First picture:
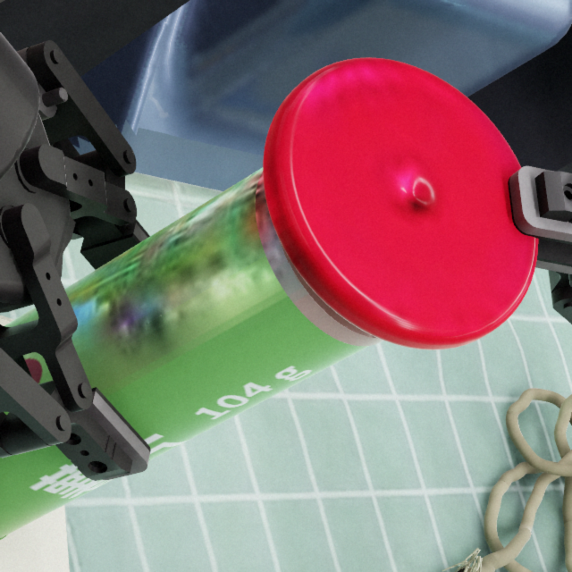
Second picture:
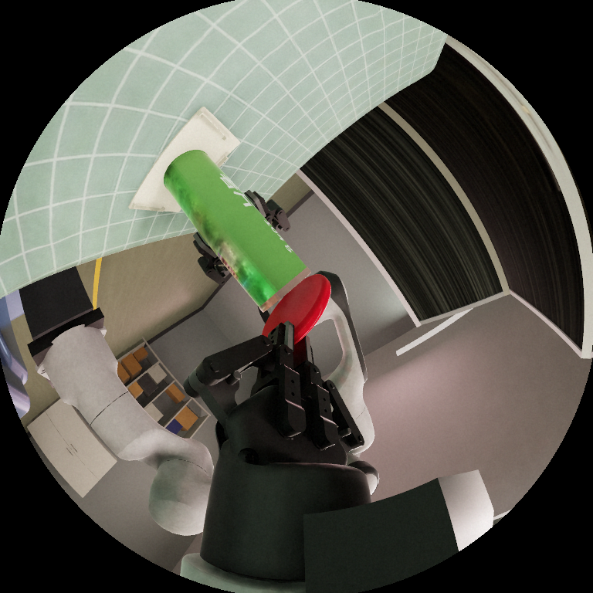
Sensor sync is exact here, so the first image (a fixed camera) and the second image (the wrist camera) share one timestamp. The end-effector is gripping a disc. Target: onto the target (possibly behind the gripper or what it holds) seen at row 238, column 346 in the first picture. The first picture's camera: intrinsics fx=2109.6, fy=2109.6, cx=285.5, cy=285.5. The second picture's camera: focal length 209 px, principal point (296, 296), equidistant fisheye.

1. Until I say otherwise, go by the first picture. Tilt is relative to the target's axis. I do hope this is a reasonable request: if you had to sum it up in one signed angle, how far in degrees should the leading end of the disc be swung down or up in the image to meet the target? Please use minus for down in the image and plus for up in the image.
+6°

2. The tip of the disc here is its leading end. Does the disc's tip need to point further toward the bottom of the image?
No

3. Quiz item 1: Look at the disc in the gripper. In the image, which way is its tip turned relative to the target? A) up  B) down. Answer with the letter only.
B

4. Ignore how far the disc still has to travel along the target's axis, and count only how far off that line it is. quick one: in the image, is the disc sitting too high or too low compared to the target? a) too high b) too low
a

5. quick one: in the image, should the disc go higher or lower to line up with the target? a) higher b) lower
b

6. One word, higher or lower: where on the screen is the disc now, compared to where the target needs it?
higher

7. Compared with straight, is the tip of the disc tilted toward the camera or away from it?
The tip is tilted 15° away from the camera.

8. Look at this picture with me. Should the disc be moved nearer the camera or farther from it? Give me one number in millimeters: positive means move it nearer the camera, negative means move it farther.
+10 mm

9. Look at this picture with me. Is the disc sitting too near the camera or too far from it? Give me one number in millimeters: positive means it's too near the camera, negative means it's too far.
-10 mm

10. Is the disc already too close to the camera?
No
